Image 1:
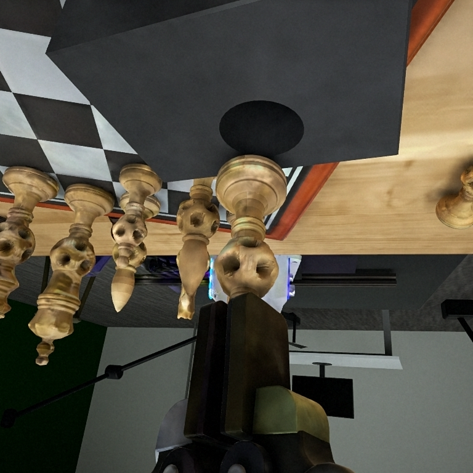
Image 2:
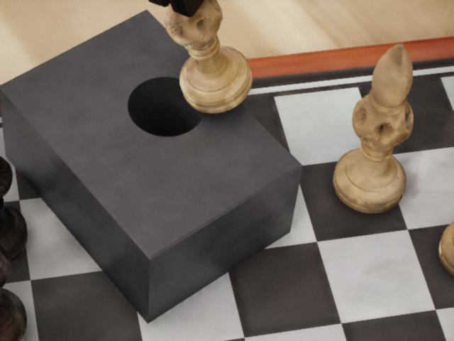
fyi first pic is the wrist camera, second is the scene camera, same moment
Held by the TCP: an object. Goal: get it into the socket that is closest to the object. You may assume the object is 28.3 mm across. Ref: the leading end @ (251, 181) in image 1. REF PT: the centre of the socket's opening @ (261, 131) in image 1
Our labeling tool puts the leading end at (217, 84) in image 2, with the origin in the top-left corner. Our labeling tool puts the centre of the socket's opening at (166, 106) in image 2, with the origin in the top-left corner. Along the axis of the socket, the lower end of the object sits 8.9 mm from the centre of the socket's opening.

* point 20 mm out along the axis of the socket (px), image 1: (258, 178)
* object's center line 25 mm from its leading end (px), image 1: (247, 227)
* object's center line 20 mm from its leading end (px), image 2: (207, 55)
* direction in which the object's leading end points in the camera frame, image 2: [0.20, 0.50, 0.84]
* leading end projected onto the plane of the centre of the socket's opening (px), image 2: (216, 98)
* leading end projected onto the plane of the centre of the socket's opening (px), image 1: (252, 163)
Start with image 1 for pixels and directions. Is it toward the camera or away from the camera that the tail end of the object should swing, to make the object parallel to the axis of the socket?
away
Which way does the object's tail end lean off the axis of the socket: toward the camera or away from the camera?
toward
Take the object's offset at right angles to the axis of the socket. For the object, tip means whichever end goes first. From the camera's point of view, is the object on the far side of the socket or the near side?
The far side
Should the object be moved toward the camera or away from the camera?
toward the camera
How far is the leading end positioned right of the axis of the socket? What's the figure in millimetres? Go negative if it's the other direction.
-2.4
